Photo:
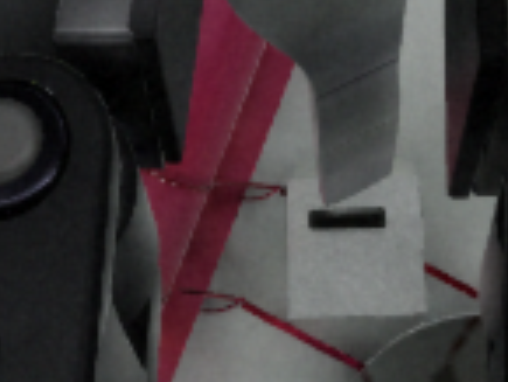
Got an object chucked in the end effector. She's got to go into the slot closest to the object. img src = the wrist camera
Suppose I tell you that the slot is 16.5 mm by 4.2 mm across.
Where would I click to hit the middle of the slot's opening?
(347, 218)

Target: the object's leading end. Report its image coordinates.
(356, 184)

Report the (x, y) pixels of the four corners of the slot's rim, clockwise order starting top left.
(308, 209), (385, 206), (386, 227), (308, 230)

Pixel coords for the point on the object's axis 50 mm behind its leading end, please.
(353, 147)

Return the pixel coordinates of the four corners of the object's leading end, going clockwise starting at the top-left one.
(325, 191), (380, 163), (387, 178), (332, 206)

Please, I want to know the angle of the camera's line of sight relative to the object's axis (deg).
7°

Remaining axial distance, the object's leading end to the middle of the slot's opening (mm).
Unclear from nearly end-on: probably 0 to 22 mm. A side view would help.

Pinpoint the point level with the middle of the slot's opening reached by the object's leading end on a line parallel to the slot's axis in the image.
(356, 191)

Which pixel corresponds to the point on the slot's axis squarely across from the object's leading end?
(346, 213)

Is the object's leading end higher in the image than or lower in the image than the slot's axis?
Higher

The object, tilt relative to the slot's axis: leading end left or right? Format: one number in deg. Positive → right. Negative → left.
1

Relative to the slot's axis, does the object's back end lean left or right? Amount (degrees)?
Left, 1°

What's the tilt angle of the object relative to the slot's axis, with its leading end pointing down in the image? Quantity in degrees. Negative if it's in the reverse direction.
2

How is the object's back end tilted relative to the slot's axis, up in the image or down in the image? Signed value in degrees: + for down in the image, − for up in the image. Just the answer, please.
-2

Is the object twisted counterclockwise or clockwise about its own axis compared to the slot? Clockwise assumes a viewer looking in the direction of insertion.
Counterclockwise

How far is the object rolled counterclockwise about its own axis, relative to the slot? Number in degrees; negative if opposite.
24

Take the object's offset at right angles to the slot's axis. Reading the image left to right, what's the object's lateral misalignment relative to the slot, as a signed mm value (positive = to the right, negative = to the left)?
+2 mm

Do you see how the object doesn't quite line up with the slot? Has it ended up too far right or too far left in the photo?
It's ended up too far right.

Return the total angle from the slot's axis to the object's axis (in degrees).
2°
